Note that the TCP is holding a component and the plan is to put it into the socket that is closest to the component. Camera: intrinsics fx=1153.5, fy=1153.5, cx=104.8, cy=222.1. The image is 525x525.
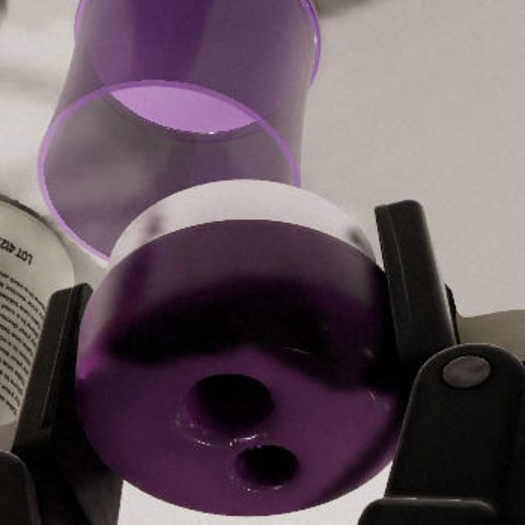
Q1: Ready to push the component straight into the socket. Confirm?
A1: No. Swing the component's rear end 6° left and 5° farther from the camera, pivoting on its leading end. Move the component 13.8 mm left and 2.9 mm farther from the camera. Then push it straight in.
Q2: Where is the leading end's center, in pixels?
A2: (240, 286)
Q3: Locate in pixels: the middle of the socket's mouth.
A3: (166, 187)
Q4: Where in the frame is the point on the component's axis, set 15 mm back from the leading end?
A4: (243, 360)
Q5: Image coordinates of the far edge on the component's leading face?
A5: (223, 377)
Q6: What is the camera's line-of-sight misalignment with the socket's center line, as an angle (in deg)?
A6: 43
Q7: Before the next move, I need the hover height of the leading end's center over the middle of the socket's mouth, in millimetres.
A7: 21.9
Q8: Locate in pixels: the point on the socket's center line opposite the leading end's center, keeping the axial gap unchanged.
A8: (147, 284)
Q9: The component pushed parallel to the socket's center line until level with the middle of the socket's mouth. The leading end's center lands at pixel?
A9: (252, 187)
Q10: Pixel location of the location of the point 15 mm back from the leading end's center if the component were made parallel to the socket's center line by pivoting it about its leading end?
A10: (230, 364)
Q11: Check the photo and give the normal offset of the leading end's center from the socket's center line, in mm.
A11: 14.1
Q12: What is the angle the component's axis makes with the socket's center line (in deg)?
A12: 8
